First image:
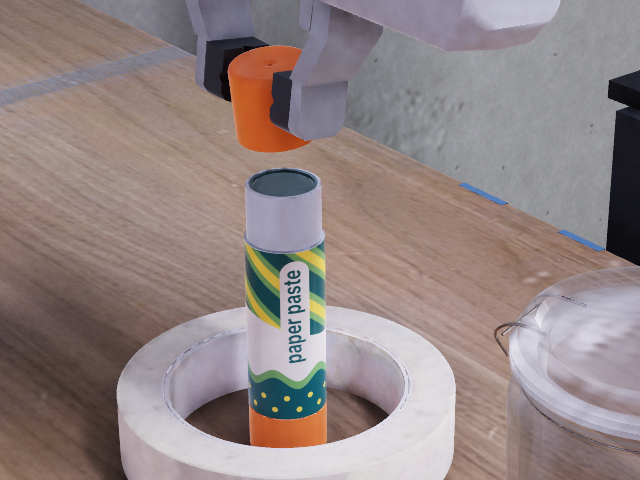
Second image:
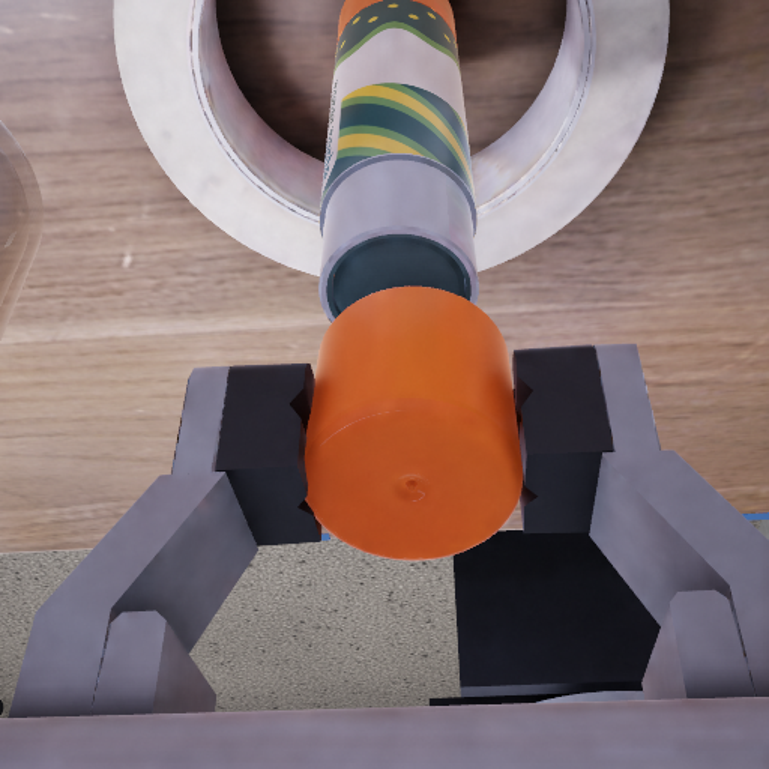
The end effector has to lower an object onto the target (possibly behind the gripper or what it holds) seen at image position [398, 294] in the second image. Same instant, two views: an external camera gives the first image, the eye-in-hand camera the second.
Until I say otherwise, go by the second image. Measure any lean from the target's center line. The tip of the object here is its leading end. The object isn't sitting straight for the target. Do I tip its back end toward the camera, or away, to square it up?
Away
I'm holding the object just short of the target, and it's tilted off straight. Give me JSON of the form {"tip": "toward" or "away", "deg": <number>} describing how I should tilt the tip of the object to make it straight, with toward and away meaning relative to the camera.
{"tip": "toward", "deg": 7}
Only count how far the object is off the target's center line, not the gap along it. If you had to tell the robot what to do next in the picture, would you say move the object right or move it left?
I'd say move it left.
